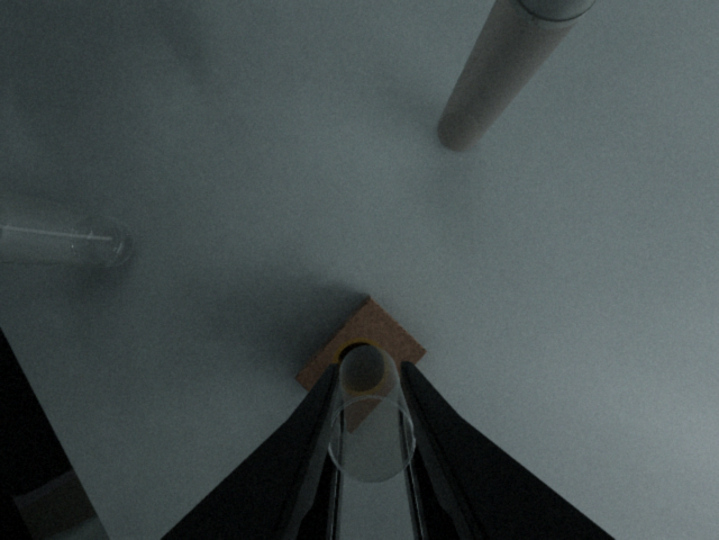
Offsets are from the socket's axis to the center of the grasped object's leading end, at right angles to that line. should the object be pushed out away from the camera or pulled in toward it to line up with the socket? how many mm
pushed out away from the camera, 5 mm
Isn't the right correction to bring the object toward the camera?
No
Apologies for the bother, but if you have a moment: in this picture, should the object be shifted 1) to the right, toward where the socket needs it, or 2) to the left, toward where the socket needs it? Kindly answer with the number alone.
2
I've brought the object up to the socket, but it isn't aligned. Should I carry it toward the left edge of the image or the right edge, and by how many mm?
The left edge, 3 mm
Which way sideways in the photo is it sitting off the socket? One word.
right
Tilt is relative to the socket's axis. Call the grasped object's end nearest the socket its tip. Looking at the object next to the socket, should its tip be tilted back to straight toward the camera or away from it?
Its tip should be tilted back away from the camera.
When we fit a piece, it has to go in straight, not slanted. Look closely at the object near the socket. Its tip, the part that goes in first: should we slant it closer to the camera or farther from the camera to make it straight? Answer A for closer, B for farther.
B
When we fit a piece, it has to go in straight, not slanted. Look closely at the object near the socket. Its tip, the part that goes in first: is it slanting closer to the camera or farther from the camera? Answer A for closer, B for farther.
A
